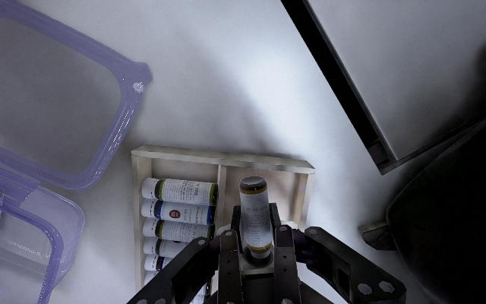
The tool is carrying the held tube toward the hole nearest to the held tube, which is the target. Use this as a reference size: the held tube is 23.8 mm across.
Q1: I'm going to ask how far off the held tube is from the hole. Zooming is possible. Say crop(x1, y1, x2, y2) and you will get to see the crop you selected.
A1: crop(180, 150, 330, 300)
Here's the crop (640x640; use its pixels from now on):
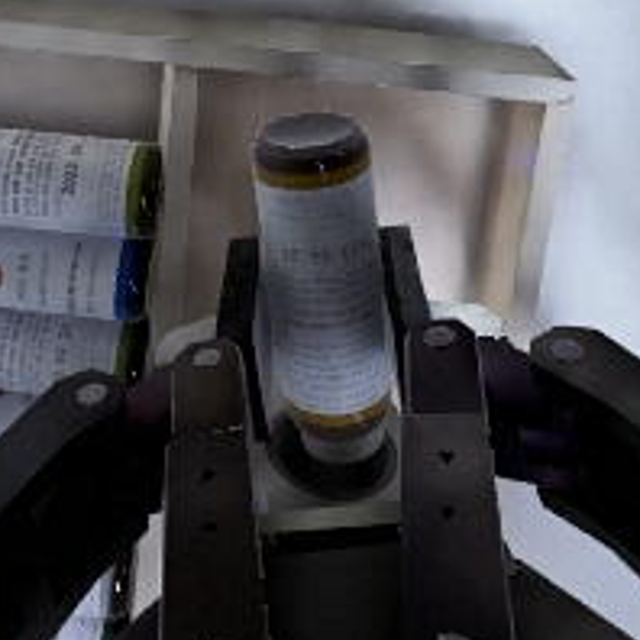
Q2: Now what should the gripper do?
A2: Tilt the held tube's tail end 13 degrees to the right, pivoting on its leading end. Shift the held tube 1.9 mm to the left and 2.4 mm toward the viewer. Then push it straight in.
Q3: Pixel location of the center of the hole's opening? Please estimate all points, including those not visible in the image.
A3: x=331, y=447
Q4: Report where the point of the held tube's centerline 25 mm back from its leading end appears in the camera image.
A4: x=331, y=332
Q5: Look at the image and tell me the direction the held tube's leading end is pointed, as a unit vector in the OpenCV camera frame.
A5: [0.12, 0.97, 0.23]
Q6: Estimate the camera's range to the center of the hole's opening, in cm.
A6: 21.4 cm
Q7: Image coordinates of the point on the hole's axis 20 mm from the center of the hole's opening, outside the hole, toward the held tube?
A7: x=343, y=368
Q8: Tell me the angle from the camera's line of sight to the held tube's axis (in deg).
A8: 51
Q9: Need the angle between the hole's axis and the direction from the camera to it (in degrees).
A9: 49
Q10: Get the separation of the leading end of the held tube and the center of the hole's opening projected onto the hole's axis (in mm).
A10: 2.1
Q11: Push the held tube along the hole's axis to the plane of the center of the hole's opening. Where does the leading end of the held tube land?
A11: x=341, y=441
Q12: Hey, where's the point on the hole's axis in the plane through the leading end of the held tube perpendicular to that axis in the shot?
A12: x=332, y=439
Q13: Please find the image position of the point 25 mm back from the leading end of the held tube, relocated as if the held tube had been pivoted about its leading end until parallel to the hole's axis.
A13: x=357, y=334
